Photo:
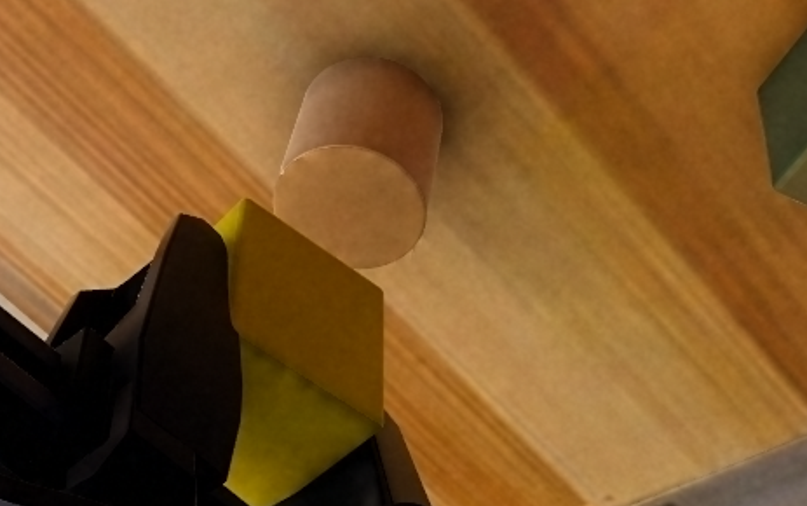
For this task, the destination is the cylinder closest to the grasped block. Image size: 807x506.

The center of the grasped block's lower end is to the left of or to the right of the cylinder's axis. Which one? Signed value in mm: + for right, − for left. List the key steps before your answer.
Leading end at (257, 296), cylinder at (348, 211)
Gap along the axis ≈ 35.2 mm
Pushed straight on, it lands at (298, 164)
Its miss has a component of 60.7 px left
Scale that way ≈ 5.65 px/mm
Offset = 60.7 / 5.65 = 10.7 mm
Answer: -10.7

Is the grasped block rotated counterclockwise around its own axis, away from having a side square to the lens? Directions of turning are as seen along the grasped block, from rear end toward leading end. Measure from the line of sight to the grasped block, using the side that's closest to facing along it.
no

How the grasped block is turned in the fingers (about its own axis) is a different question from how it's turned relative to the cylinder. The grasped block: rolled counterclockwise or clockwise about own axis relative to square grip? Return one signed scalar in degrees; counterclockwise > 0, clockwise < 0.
10

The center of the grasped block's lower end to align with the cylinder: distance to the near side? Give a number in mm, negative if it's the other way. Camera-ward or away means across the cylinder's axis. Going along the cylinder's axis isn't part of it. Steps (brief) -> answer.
Leading end at (257, 296), cylinder at (348, 211)
Gap along the axis ≈ 35.2 mm
Pushed straight on, it lands at (298, 164)
Its miss has a component of 31.3 px to the near side
Scale that way ≈ 4.46 px/mm
Offset = 31.3 / 4.46 = 7.0 mm
Answer: -7.0

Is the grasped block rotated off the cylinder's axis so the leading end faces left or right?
left

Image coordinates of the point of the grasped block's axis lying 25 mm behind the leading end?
(243, 415)

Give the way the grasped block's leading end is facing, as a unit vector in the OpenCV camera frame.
[0.04, -0.62, 0.78]

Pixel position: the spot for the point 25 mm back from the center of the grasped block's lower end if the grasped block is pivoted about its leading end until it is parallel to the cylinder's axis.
(219, 414)

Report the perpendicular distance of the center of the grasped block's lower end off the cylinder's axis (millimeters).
12.8 mm
